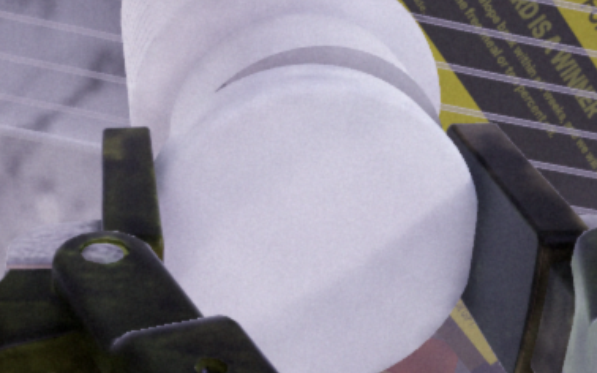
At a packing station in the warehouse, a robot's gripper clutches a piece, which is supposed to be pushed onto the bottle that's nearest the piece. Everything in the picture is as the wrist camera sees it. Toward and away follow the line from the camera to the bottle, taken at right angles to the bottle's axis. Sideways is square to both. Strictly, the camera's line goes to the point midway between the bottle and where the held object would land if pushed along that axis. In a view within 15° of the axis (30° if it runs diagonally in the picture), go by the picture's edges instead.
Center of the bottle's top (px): (311, 175)
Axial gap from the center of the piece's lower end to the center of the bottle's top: 6.4 mm
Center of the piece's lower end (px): (298, 217)
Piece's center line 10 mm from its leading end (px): (311, 244)
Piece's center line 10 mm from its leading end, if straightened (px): (310, 248)
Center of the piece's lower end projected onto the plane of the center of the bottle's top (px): (291, 198)
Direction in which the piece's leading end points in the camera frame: [-0.01, -0.39, 0.92]

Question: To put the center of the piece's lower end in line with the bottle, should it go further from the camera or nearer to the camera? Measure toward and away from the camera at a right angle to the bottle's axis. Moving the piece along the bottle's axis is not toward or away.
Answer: Nearer
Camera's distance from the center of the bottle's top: 17.2 cm

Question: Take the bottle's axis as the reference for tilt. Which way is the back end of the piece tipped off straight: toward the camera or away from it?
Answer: The back end is tipped toward the camera.

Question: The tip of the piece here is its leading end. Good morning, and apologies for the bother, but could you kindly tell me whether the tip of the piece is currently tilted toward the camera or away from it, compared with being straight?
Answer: Away
